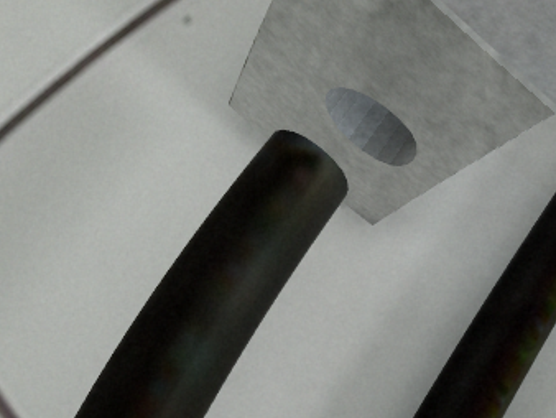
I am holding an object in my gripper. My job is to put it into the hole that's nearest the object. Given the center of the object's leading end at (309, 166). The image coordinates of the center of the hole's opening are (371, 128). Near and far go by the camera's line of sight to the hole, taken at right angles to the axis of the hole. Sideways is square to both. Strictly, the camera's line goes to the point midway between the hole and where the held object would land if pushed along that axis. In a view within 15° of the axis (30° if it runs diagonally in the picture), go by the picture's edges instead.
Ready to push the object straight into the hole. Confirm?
Not yet. Swing the object's tail end 2° to the right and 5° away from the viewer, pivoting on its leading end. Move the object 5.2 mm to the right and 4.2 mm away from the viewer. Then guide it straight in.
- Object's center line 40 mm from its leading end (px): (182, 348)
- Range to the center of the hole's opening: 14.6 cm
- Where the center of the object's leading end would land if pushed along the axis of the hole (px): (355, 103)
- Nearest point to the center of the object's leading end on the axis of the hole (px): (327, 190)
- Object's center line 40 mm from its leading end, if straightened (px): (190, 357)
